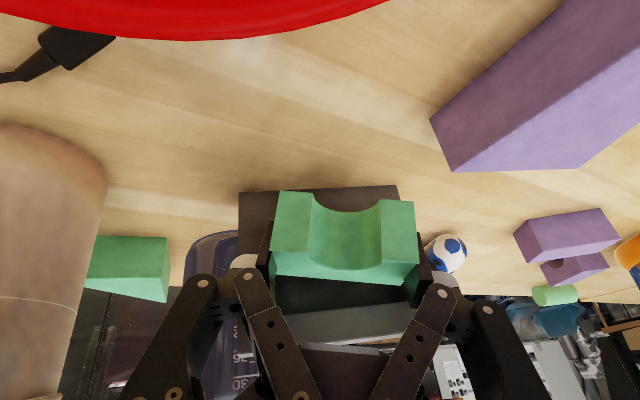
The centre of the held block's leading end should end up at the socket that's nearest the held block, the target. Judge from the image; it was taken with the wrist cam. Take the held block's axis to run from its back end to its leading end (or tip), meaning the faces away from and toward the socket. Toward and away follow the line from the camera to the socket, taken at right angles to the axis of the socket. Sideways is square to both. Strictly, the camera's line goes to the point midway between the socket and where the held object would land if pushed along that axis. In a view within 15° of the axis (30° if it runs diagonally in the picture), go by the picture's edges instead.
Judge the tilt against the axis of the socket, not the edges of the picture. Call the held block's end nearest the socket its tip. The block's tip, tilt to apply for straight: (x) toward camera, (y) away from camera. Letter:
x
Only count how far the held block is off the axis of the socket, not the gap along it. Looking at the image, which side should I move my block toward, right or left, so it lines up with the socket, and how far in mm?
Right, 5.0 mm
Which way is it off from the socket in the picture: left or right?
Left
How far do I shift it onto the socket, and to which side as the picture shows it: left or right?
5.0 mm to the right
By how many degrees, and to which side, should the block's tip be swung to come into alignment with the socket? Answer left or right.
4 degrees, left
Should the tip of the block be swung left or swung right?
It should be swung left.
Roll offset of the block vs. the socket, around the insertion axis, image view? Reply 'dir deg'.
cw 12
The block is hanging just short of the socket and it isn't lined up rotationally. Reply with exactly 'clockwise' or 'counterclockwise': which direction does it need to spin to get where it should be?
counterclockwise
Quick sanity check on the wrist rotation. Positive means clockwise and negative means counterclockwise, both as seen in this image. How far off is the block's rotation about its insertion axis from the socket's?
12°
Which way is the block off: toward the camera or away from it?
Away from the camera, 11.0 mm.
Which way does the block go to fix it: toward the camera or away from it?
Toward the camera, 11.0 mm.
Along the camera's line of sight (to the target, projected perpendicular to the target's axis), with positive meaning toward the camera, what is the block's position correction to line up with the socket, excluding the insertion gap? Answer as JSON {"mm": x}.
{"mm": 11.0}
